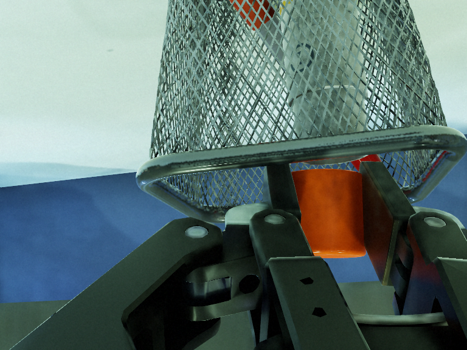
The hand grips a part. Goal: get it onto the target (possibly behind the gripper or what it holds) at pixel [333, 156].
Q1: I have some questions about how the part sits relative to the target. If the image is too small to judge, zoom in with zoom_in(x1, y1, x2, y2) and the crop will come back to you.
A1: zoom_in(250, 80, 420, 250)
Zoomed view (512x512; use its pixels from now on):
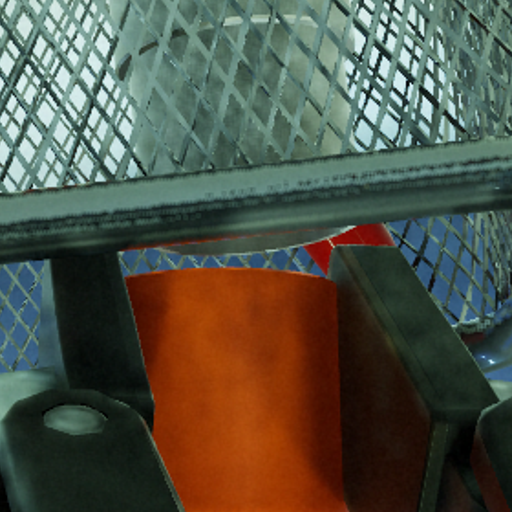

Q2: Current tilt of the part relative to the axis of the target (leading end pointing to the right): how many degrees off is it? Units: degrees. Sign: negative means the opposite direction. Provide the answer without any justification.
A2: 5

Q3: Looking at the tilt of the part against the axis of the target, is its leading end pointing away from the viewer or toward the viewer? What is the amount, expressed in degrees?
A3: Toward, 1°

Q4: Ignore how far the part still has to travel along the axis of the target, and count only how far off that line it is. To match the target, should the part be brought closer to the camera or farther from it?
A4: Farther

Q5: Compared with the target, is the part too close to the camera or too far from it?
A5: Too close

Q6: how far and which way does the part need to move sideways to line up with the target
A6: 5.0 mm right

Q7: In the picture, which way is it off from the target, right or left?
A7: left
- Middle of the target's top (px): [252, 229]
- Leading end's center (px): [212, 293]
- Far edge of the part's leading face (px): [216, 316]
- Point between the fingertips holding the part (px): [211, 331]
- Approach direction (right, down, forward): [-0.06, -0.97, 0.23]
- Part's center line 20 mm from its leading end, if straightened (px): [232, 480]
